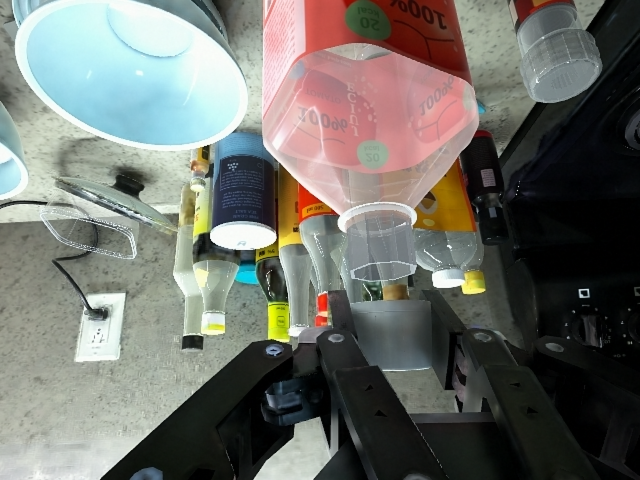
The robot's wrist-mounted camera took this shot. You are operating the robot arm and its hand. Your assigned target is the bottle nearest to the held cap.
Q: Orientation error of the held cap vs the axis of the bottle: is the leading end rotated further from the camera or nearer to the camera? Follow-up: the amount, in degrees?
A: 7° nearer
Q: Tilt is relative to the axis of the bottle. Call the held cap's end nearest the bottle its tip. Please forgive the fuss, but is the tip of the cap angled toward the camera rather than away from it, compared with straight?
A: Yes
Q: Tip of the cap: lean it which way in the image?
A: Left
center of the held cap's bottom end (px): x=386, y=304
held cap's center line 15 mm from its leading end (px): x=389, y=344
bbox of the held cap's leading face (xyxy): [344, 299, 430, 308]
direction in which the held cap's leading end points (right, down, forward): [-0.03, -0.97, 0.25]
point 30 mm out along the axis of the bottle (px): x=391, y=350
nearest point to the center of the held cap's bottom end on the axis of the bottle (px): x=386, y=304
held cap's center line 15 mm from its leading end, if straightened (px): x=391, y=344
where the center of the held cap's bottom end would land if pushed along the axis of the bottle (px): x=383, y=272
